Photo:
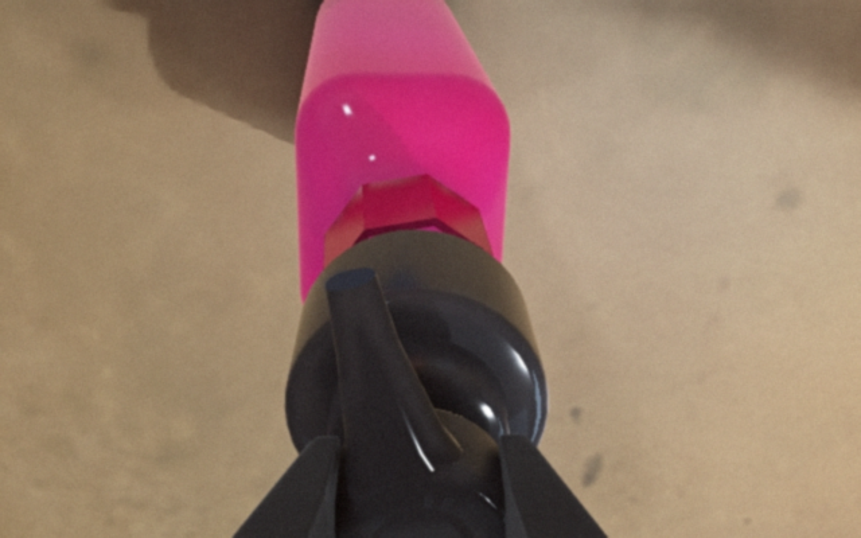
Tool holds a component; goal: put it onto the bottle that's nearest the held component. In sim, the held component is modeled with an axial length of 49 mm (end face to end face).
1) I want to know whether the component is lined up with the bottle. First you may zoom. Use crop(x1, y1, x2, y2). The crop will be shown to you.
crop(270, 48, 760, 538)
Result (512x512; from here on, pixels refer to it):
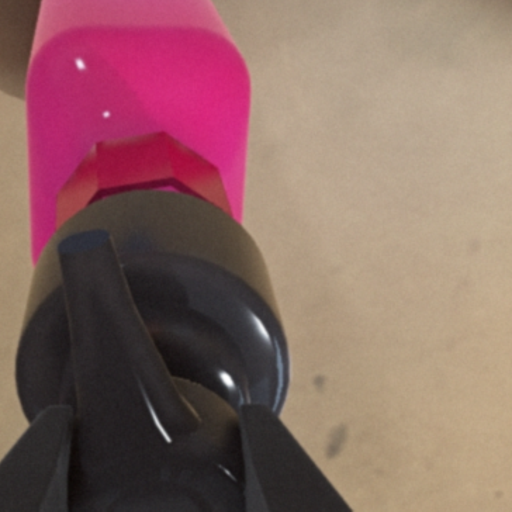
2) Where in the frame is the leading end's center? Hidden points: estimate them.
(151,302)
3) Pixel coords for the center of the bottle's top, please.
(150,263)
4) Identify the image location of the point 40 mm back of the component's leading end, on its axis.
(156,469)
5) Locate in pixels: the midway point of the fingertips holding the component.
(156,447)
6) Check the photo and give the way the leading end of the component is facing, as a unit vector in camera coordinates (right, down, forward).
[-0.03, -0.40, 0.92]
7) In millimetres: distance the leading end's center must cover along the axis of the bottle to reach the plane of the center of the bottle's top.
11.3 mm
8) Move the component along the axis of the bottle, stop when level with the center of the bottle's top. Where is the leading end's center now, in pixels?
(146,265)
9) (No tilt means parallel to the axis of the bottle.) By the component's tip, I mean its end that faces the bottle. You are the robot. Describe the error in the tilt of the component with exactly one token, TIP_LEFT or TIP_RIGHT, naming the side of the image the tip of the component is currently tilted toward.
TIP_RIGHT
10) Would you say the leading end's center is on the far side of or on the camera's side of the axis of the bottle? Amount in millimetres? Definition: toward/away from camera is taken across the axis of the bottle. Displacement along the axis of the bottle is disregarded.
Far side, 0.3 mm
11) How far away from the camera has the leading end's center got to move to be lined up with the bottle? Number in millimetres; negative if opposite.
-0.3
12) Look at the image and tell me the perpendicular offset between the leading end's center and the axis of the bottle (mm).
0.7 mm
